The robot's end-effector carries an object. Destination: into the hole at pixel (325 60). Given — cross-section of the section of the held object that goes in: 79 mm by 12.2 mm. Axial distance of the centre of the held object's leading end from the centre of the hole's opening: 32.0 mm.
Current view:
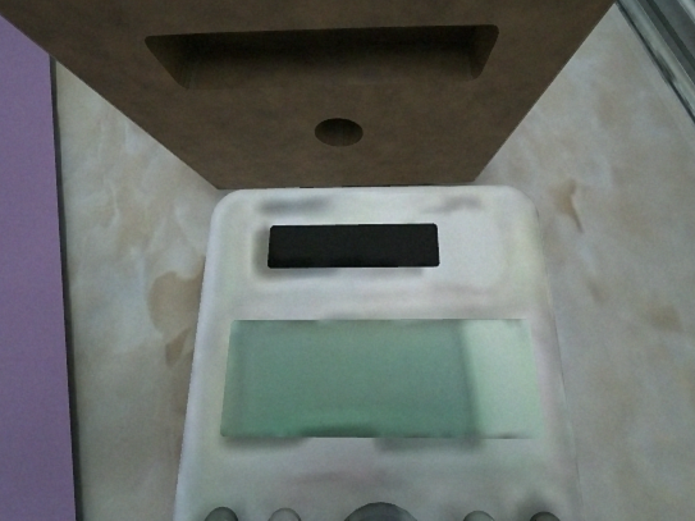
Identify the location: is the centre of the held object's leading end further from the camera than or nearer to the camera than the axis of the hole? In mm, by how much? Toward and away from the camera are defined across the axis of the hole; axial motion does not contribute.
further, 11 mm
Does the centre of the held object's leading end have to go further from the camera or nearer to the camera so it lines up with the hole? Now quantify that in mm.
nearer, 11 mm
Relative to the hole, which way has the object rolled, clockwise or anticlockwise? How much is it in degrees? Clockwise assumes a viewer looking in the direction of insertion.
anticlockwise, 1.1°
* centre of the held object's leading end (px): [372, 192]
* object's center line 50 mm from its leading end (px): [374, 409]
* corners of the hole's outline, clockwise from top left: [136, 35], [504, 22], [477, 80], [183, 90]
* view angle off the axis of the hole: 43.7°
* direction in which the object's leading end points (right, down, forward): [-0.01, -0.97, 0.24]
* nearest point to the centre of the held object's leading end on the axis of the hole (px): [323, 172]
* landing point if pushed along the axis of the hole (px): [368, 92]
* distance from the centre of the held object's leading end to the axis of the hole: 16 mm
